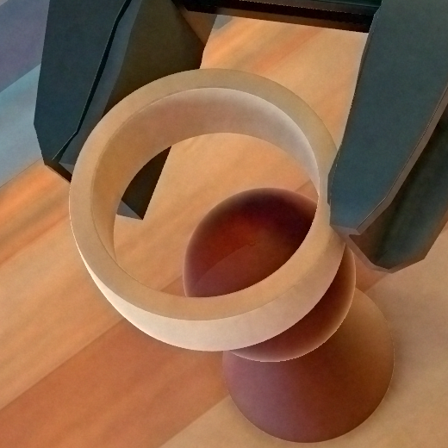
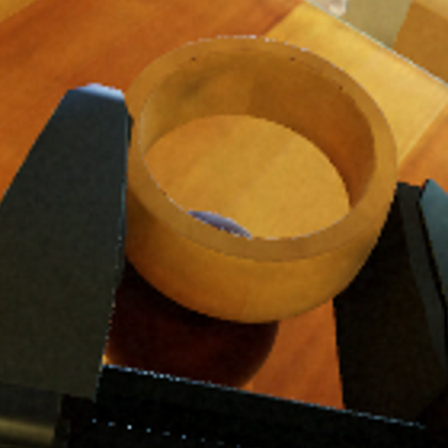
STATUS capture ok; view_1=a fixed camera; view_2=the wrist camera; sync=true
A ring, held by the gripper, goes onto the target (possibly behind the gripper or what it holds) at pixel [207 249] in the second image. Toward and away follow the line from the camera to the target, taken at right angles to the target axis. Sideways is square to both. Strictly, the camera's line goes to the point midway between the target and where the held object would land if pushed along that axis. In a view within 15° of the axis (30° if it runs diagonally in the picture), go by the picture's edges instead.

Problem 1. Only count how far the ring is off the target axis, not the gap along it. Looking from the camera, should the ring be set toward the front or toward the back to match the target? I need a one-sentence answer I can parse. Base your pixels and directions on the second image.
It should be set toward the front.
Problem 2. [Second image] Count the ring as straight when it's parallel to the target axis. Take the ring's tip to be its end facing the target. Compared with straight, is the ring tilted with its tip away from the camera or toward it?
It's tilted with its tip away from the camera.
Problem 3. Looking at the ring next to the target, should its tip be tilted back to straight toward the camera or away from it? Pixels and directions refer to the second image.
Its tip should be tilted back toward the camera.
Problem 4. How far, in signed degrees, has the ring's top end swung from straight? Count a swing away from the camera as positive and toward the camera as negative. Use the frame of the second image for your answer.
-3°
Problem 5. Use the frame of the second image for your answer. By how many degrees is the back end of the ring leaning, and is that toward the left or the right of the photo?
3°, toward the left.
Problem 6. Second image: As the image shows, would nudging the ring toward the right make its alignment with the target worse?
Yes
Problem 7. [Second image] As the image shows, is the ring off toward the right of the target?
Yes
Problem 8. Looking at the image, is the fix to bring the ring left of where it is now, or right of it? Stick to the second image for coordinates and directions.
The fix is to bring it left.
